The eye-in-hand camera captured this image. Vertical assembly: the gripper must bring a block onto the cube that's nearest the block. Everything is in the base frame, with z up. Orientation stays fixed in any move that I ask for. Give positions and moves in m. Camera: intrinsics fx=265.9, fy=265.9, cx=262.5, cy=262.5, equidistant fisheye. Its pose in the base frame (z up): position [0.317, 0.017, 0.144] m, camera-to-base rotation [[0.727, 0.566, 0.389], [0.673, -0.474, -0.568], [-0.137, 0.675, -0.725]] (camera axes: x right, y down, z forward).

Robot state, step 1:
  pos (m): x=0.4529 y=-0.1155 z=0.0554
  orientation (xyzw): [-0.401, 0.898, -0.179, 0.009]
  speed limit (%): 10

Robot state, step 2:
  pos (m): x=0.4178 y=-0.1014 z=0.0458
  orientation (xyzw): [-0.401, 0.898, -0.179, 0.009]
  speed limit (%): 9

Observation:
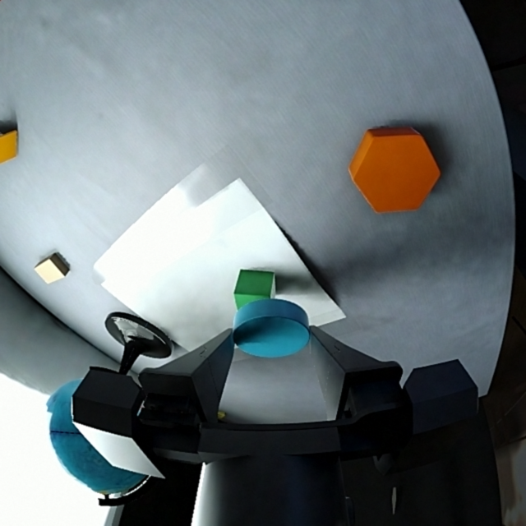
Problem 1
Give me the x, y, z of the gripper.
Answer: x=0.4178 y=-0.1014 z=0.0458
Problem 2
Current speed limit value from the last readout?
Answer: 9%
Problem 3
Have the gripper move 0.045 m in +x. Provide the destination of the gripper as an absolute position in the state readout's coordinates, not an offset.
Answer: x=0.4628 y=-0.1014 z=0.0458
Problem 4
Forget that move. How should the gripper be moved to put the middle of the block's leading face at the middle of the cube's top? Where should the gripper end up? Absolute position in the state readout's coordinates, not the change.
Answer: x=0.4087 y=-0.1134 z=0.0324
